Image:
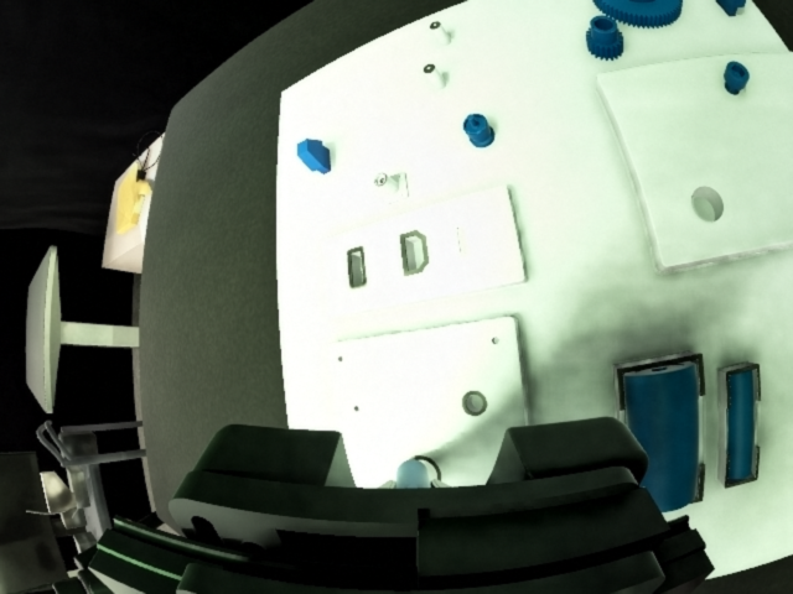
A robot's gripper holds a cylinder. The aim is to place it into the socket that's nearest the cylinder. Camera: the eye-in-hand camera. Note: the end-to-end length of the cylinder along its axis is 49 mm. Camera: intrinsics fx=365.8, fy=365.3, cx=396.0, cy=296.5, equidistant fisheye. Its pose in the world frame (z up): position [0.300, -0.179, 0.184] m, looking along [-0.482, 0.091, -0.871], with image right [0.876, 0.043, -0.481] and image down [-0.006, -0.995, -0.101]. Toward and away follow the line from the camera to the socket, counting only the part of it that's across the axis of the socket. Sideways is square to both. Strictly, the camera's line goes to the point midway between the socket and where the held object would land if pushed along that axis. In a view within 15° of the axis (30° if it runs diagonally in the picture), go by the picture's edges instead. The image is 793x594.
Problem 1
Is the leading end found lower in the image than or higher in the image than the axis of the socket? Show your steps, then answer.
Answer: Leading end at (412, 473), socket at (422, 474)
Gap along the axis ≈ 7.6 mm
Pushed straight in, it lands at (418, 469)
Its miss has a component of 6.4 px up in the image
Scale that way ≈ 1.85 px/mm
Offset = 6.4 / 1.85 = 3.5 mm
=> higher
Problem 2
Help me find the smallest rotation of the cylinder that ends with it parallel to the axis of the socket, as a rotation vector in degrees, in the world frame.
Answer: [6, -27, 0]
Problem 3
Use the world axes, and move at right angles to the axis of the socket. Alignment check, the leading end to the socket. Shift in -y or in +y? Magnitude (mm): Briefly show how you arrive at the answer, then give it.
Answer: Move down in the image ≈ 3.5 mm, along [0.71, -0.71, 0.00]
Move away from the camera ≈ 0.4 mm, along [-0.71, -0.71, 0.00]
y: 3.5 × -0.71 + 0.4 × -0.71 = -2.8 mm
=> -y, 2.8 mm
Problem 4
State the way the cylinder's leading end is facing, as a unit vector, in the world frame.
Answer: [-0.45, -0.11, -0.89]
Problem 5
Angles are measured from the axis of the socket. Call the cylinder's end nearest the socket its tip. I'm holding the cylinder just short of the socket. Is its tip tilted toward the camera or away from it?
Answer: Away from the camera.
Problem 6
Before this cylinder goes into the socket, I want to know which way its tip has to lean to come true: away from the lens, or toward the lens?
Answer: Toward the lens
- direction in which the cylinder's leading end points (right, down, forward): [0.03, 0.20, 0.98]
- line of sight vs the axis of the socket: 32°
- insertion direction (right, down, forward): [0.48, 0.10, 0.87]
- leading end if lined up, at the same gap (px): (415, 479)
